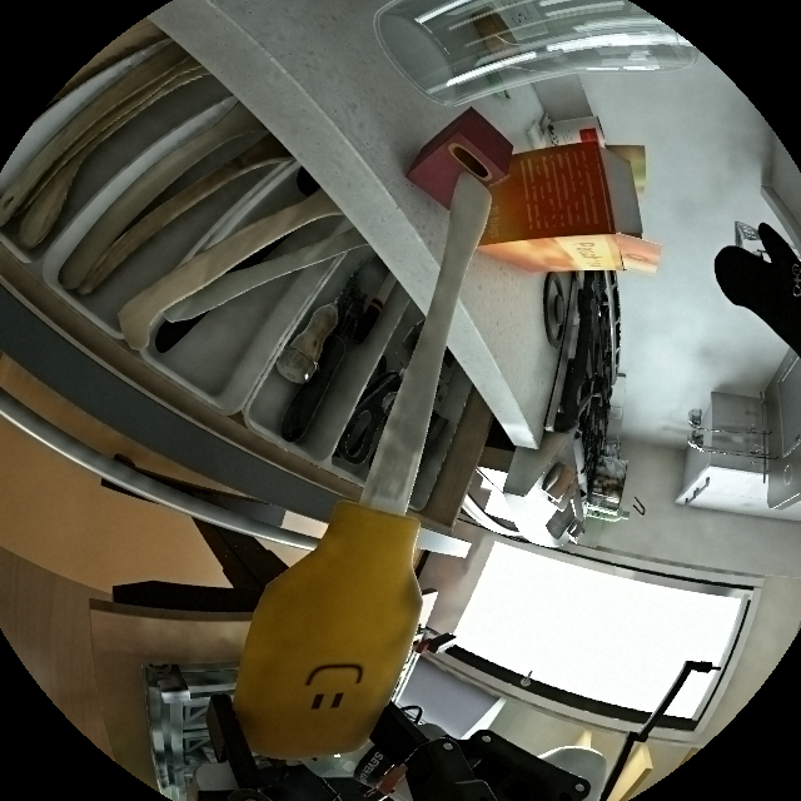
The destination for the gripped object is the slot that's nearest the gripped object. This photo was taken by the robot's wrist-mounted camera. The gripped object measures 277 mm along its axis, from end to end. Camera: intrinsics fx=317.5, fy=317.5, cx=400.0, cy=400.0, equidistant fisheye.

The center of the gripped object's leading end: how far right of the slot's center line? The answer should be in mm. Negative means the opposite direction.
7

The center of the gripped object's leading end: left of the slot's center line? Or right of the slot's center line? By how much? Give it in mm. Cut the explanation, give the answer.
7 mm right

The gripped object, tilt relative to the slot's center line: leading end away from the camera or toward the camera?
away

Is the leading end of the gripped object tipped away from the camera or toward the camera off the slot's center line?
away

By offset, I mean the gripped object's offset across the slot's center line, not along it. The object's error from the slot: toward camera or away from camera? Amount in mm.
Away from camera, 7 mm.

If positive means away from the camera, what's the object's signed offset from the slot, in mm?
+7 mm

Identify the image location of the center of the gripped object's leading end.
[477, 183]

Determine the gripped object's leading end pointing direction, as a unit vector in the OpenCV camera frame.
[0.28, -0.92, 0.26]

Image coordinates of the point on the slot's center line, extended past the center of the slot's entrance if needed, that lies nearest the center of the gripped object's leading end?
[467, 170]

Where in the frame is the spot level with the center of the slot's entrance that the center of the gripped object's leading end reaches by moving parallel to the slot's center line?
[479, 175]
